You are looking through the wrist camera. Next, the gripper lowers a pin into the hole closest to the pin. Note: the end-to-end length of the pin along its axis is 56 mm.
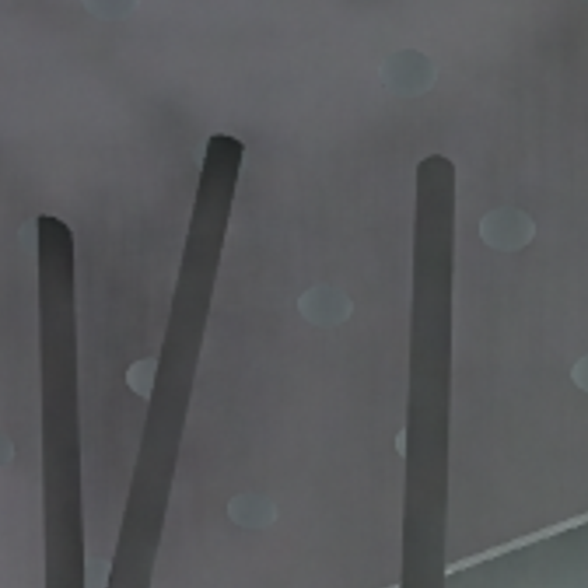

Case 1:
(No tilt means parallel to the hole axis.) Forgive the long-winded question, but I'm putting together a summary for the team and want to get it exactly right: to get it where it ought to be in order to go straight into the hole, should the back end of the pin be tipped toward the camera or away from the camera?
Toward

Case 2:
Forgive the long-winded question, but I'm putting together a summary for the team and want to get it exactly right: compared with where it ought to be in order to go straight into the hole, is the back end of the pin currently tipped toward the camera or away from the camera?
Away
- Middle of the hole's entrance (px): (408, 73)
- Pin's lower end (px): (436, 162)
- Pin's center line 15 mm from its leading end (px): (428, 399)
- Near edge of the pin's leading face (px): (437, 147)
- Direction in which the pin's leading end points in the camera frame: [0.05, -0.70, 0.72]
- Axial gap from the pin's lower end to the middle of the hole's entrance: 6.8 mm
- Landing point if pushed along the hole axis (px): (442, 74)
